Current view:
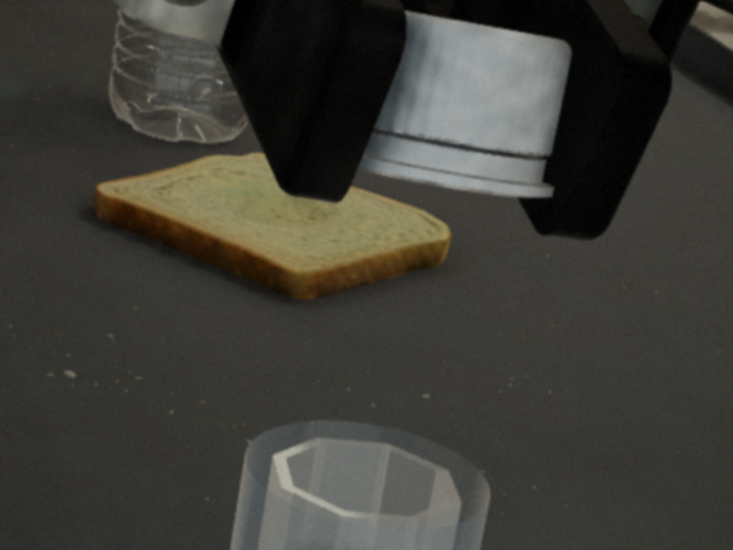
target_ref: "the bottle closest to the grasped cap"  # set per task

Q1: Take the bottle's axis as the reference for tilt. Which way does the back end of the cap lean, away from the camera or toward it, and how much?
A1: Away from the camera, 14 degrees.
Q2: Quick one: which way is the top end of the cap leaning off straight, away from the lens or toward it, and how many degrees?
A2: Away from the lens, 14°
